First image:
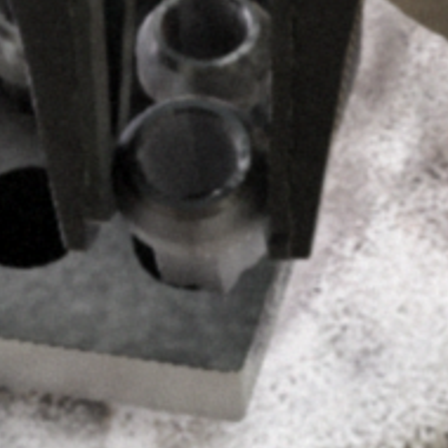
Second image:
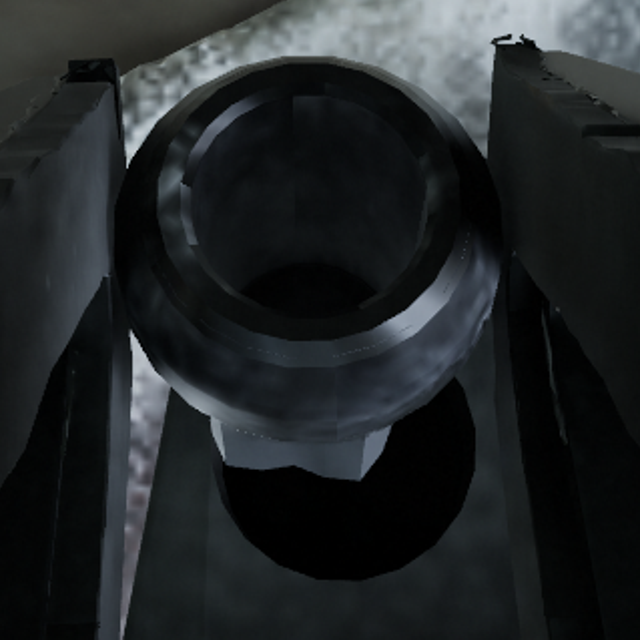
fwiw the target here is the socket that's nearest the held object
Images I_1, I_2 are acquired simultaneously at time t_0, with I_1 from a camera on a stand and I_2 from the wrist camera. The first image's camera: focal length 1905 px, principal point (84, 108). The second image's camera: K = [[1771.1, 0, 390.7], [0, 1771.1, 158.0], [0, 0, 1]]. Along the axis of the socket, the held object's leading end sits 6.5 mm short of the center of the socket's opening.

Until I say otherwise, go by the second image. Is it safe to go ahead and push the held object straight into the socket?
No. Swing the held object's upper end 10° toward the bottom of the picture, pivoting on its leading end. Shift the held object 2.5 mm right and 4.7 mm toward the bottom of the picture. Then slide it straight in.
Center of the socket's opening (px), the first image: (195, 236)
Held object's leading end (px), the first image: (206, 240)
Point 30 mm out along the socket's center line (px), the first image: (183, 112)
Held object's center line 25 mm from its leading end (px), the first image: (191, 164)
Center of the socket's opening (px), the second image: (343, 445)
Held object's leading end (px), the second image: (307, 364)
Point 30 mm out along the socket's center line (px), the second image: (351, 391)
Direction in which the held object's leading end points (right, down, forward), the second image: [-0.05, 0.42, 0.91]
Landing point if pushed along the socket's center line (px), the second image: (308, 377)
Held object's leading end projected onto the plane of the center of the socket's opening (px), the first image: (208, 265)
